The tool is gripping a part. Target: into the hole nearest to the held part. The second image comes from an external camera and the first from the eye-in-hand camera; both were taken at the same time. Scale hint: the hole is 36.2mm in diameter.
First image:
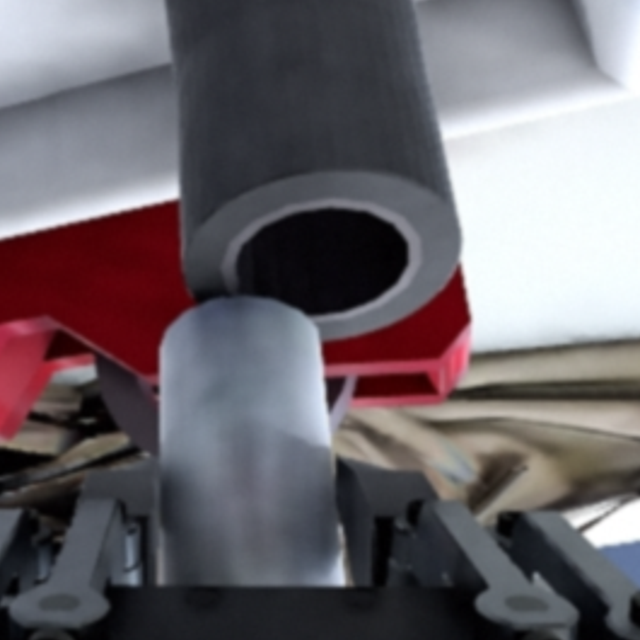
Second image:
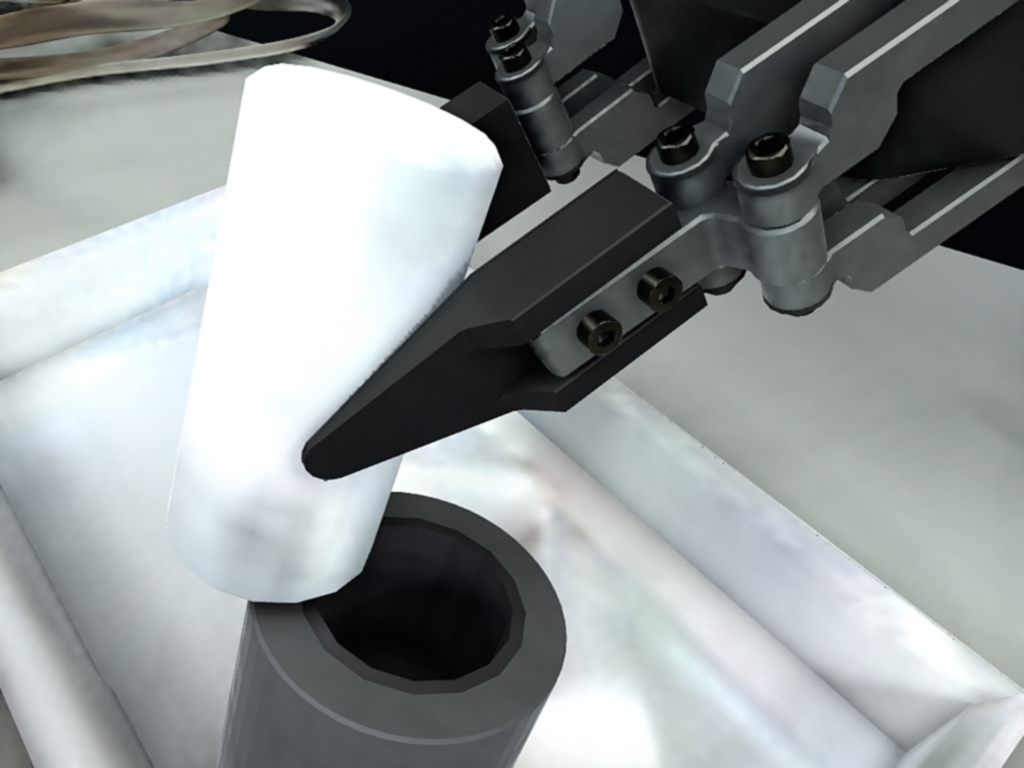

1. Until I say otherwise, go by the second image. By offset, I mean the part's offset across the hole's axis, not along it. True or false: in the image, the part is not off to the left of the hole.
False
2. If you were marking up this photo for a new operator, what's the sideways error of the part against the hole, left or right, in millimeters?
Left, 28.2 mm
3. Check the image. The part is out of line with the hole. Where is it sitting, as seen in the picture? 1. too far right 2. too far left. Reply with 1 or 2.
2
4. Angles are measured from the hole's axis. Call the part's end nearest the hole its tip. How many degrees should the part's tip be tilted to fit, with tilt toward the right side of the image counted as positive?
2°
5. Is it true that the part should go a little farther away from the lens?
No
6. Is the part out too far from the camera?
Yes
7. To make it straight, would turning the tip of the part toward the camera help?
No
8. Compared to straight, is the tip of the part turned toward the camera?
Yes
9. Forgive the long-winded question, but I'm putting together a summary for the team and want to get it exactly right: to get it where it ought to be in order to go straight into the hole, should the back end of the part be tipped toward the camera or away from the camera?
Toward
